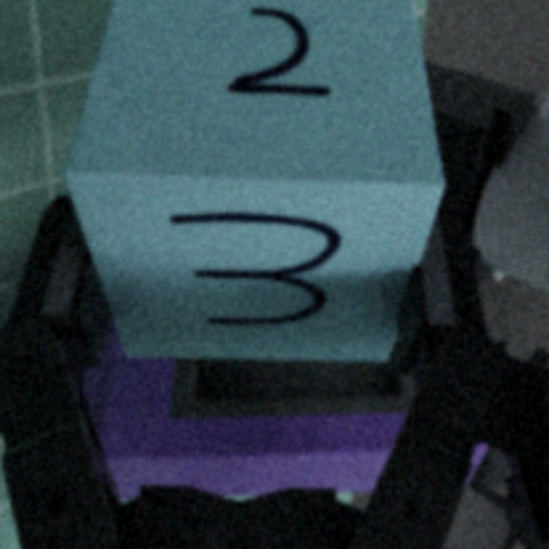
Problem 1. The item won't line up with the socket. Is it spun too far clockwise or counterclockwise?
It's spun 2° too far clockwise.
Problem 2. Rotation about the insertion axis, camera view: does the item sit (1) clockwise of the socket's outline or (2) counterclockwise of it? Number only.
1
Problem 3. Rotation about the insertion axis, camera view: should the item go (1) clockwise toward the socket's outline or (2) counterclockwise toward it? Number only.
2
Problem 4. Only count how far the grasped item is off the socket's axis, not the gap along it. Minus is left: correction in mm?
9.7 mm
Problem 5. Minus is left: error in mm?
-9.7 mm
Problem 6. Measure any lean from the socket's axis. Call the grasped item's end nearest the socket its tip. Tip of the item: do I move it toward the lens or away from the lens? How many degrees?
Toward the lens, 2°
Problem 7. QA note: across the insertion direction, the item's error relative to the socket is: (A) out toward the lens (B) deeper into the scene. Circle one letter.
A
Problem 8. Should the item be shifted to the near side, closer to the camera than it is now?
No
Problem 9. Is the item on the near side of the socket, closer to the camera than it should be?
Yes
